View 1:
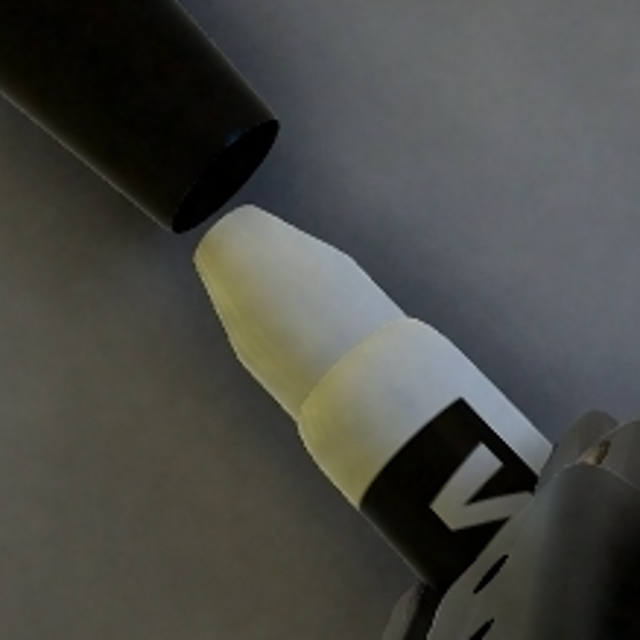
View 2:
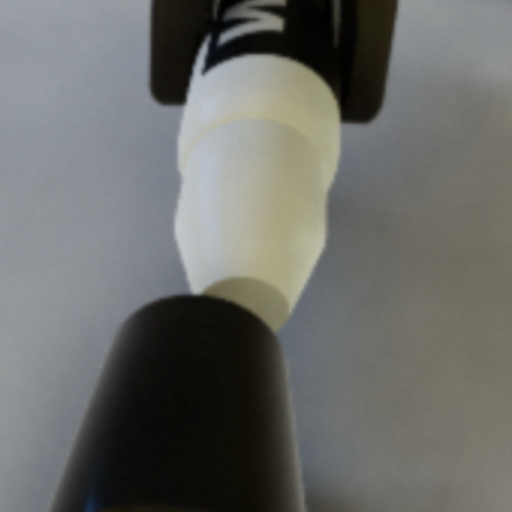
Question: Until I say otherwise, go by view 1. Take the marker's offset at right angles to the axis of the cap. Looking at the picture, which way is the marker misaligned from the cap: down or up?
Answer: Down
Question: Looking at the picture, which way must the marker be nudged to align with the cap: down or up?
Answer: Up
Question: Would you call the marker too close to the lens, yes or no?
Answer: Yes
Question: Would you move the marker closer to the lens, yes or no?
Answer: No
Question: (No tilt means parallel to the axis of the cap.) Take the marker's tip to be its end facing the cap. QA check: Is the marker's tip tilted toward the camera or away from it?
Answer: The tip is tilted 9.8° away from the camera.
